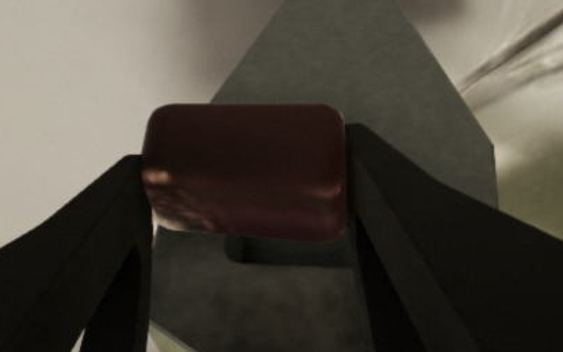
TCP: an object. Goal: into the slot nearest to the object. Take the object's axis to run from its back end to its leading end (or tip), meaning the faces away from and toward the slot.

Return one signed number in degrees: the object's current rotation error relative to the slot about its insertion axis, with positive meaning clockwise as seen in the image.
2
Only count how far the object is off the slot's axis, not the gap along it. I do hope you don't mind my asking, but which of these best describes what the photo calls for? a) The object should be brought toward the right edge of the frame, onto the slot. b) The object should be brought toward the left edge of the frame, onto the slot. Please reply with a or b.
a
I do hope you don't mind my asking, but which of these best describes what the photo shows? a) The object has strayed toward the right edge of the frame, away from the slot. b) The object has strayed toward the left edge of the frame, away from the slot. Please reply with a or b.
b
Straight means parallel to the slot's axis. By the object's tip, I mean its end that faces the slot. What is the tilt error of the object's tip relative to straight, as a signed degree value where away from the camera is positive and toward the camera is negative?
+10°
